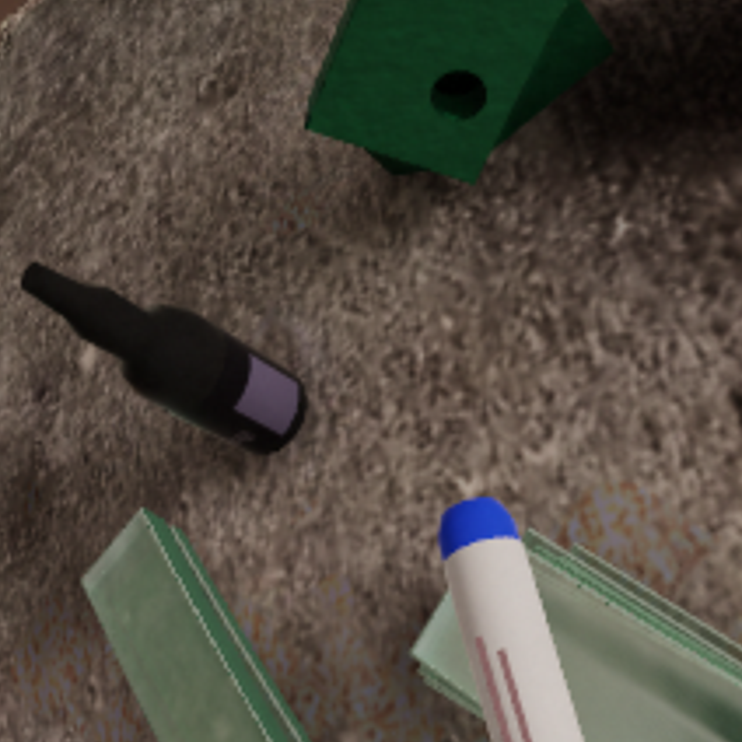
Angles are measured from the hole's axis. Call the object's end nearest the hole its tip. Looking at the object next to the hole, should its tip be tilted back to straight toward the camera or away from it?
Its tip should be tilted back away from the camera.
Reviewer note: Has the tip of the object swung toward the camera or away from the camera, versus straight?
The tip has swung 20° toward the camera.
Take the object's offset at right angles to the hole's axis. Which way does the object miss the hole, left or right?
left
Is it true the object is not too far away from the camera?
Yes
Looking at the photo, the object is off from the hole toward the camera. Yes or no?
Yes
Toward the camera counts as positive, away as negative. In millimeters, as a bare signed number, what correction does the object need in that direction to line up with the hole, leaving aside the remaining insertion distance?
-4
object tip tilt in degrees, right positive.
-9
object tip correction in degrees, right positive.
9
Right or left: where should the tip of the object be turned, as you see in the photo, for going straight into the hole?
right
